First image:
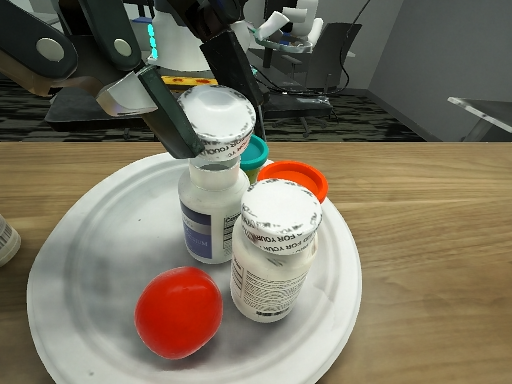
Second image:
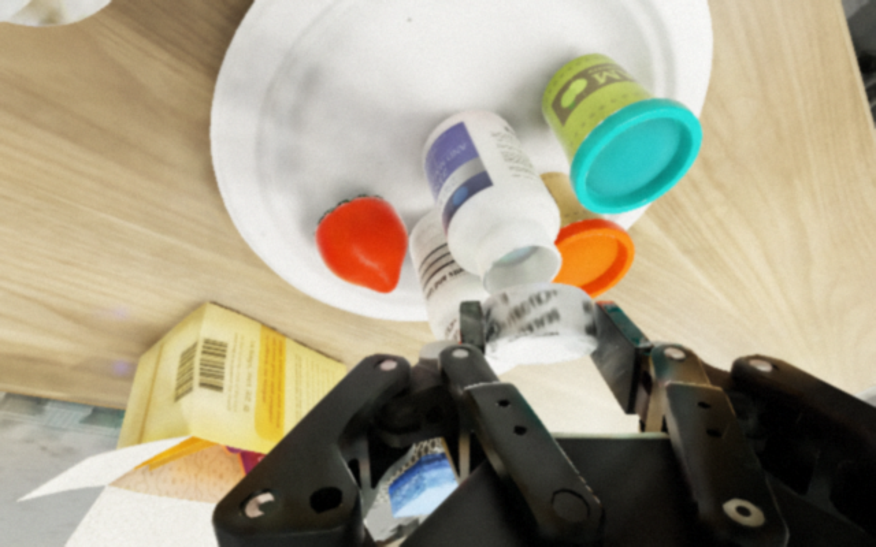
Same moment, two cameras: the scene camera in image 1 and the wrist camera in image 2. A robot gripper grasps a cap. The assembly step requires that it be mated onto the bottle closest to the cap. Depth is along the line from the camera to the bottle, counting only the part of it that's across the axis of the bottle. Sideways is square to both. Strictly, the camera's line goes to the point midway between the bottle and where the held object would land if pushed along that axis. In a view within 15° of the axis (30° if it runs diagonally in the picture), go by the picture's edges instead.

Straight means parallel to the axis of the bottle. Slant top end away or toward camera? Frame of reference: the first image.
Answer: away

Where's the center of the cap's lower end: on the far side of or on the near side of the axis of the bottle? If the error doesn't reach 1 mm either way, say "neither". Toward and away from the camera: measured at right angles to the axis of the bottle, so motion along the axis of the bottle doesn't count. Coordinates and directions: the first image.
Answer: neither

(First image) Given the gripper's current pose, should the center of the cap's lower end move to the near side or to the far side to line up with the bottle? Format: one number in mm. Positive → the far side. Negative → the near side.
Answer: 0

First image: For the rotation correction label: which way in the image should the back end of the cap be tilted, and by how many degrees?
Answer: Left, 4°

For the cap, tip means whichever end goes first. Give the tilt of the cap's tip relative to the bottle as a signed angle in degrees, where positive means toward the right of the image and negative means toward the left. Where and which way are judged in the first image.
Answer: -4°

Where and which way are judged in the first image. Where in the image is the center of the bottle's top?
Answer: [214, 156]

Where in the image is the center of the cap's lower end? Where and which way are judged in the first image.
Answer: [214, 134]

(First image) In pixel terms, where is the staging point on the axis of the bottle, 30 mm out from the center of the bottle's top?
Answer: [213, 105]

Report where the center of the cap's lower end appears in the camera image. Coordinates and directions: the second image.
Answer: [535, 302]

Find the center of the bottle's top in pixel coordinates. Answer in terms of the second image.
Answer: [522, 273]

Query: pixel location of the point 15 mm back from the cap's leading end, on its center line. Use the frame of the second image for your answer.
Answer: [538, 343]

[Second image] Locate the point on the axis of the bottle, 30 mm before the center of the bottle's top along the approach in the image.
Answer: [551, 338]

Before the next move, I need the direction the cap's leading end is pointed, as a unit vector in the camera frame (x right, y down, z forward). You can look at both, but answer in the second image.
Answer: [0.00, -0.91, 0.42]

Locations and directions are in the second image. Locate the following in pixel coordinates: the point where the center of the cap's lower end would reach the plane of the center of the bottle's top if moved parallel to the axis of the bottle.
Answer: [522, 273]

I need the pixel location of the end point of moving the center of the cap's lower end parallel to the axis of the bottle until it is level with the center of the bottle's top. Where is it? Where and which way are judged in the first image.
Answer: [214, 156]
